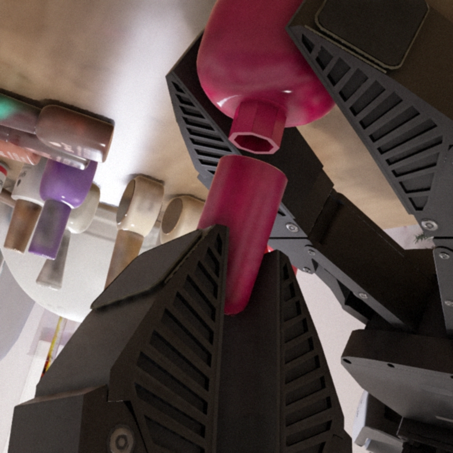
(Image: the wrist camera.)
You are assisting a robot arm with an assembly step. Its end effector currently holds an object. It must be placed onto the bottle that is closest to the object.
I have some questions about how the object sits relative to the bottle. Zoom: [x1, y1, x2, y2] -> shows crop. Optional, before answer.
[160, 90, 330, 260]
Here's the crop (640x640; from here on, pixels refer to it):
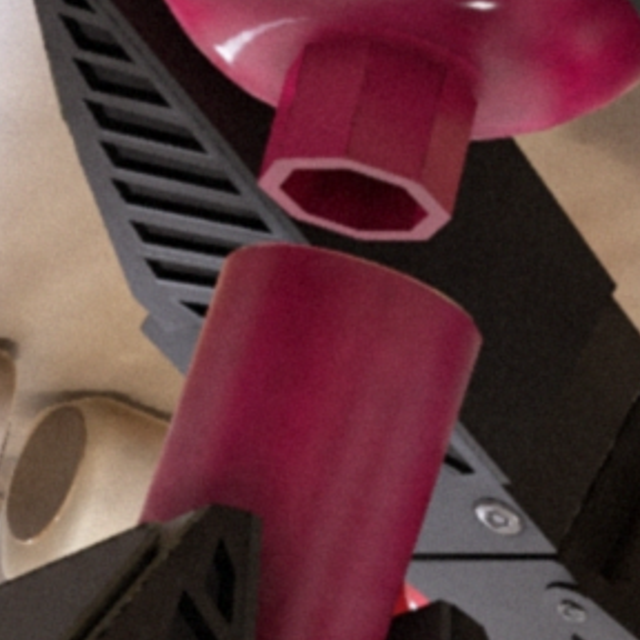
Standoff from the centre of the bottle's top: 7.5 mm
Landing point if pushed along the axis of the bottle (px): [380, 193]
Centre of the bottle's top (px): [353, 201]
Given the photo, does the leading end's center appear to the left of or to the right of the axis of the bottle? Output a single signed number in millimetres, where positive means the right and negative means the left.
1.6
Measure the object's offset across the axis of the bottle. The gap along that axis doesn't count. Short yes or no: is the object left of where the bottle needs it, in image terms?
No
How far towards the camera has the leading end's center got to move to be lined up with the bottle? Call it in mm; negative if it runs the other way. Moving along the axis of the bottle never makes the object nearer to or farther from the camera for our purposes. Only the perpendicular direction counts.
-2.5
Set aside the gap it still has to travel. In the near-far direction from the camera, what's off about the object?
It's too near the camera.
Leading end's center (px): [355, 295]
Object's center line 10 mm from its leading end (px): [309, 434]
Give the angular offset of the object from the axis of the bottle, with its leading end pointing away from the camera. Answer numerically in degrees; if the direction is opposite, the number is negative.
-4
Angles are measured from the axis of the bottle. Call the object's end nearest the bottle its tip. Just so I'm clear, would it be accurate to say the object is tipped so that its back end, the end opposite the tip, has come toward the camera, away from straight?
No
